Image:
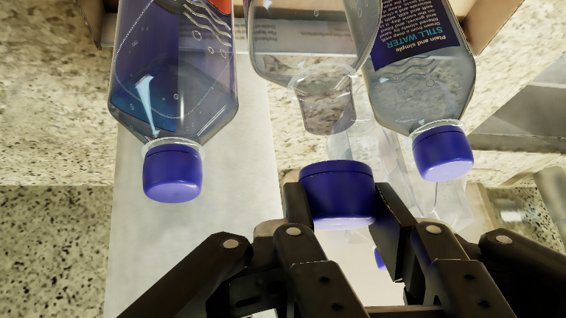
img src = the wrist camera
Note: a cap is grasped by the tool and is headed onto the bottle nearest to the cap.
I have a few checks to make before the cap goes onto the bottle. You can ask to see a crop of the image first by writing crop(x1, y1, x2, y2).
crop(210, 50, 420, 260)
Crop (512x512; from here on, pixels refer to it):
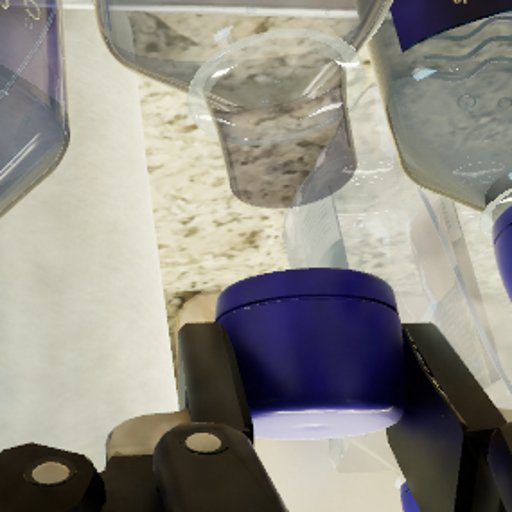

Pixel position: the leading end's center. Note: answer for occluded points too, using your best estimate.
[304, 294]

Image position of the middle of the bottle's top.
[293, 175]

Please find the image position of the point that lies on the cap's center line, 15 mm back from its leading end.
[309, 384]

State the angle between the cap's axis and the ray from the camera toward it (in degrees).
73

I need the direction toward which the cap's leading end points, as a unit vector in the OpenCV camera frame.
[-0.02, -0.95, 0.32]

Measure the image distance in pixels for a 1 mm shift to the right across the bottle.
5.7

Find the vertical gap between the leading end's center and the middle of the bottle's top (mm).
24.7

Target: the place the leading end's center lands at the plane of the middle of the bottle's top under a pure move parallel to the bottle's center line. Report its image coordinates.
[279, 170]

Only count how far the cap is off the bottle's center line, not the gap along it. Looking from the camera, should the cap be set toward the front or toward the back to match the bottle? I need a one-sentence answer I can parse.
It should be set toward the back.

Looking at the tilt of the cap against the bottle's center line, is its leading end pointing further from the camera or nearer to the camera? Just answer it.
nearer

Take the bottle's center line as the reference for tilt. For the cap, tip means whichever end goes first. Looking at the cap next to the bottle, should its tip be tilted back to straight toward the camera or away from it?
Its tip should be tilted back away from the camera.

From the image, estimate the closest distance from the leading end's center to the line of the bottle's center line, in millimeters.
3.3
